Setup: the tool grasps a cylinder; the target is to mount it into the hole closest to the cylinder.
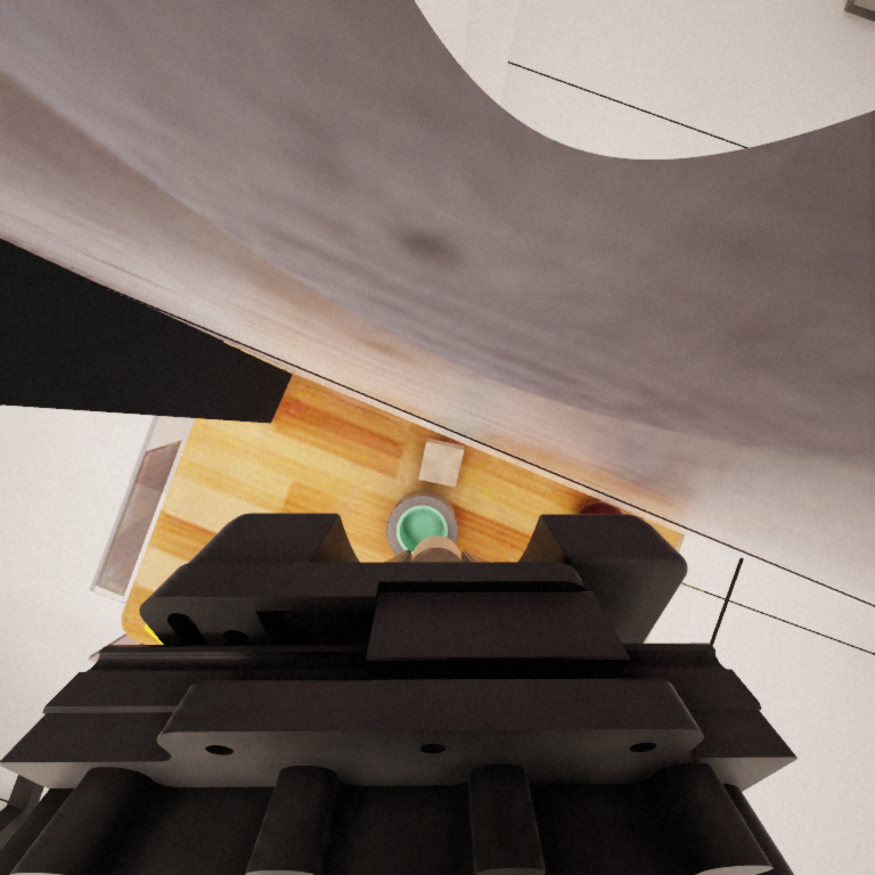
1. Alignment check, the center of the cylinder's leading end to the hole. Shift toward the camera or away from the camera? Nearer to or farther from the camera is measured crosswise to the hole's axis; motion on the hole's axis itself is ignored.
Toward
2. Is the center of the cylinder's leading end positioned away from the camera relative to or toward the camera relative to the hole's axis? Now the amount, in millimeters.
Away, 6.8 mm
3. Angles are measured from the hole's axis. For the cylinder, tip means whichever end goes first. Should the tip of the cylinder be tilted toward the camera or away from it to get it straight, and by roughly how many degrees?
Toward the camera, 9°
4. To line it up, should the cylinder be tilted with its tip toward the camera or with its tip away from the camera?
Tilt it 9° with its tip toward the camera.
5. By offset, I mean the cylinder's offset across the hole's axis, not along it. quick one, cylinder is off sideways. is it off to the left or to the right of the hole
to the right
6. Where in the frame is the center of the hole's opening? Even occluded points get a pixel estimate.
(422, 531)
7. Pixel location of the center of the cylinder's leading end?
(436, 561)
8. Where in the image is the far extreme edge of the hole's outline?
(420, 553)
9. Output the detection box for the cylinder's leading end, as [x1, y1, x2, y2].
[411, 535, 461, 589]
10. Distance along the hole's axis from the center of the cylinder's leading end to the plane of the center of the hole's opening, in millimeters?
30.9 mm
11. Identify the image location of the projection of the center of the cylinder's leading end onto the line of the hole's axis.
(418, 548)
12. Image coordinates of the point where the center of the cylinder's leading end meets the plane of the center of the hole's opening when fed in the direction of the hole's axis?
(436, 541)
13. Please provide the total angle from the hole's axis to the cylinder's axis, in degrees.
9°
